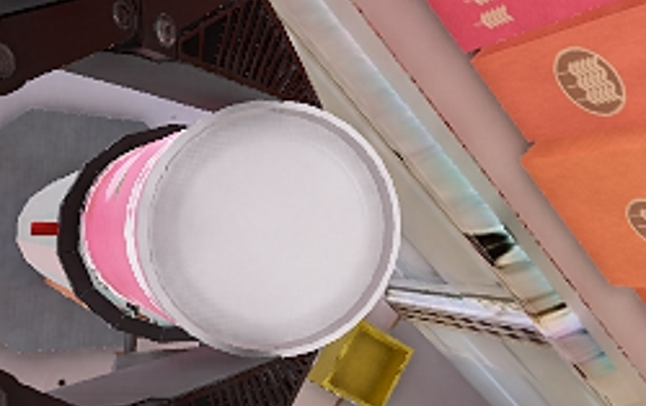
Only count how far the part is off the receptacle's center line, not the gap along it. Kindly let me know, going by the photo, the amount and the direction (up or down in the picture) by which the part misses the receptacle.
Up, 3 mm

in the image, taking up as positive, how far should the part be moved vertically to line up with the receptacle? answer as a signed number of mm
-3 mm

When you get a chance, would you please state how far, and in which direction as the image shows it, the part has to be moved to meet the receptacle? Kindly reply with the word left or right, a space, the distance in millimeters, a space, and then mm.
right 3 mm

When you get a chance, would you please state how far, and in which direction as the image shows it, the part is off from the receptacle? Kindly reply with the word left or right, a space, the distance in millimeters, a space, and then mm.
left 3 mm
